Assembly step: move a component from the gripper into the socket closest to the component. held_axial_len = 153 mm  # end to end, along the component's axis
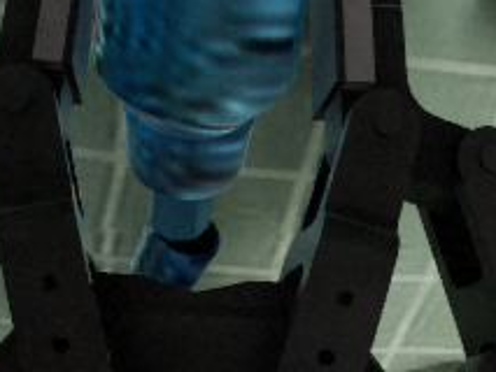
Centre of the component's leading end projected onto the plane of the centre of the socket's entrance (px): [174, 226]
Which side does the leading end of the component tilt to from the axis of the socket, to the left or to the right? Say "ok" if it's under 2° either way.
Right
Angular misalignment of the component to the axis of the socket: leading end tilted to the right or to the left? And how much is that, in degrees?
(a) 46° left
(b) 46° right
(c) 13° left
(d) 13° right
d
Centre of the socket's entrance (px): [186, 229]
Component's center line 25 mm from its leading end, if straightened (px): [216, 145]
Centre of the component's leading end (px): [179, 218]
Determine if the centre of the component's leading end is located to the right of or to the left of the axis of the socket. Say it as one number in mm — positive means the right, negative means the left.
-2.7
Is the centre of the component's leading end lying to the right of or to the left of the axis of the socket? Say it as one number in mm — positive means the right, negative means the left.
-2.7
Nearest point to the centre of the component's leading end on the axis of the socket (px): [190, 221]
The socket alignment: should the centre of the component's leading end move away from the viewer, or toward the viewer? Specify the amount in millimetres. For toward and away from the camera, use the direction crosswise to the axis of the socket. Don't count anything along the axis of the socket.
Away, 1.1 mm
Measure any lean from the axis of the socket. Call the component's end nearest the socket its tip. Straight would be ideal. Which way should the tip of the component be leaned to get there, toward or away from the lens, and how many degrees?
Toward the lens, 9°
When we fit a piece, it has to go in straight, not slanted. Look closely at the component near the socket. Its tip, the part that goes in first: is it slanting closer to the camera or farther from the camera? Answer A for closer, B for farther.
B
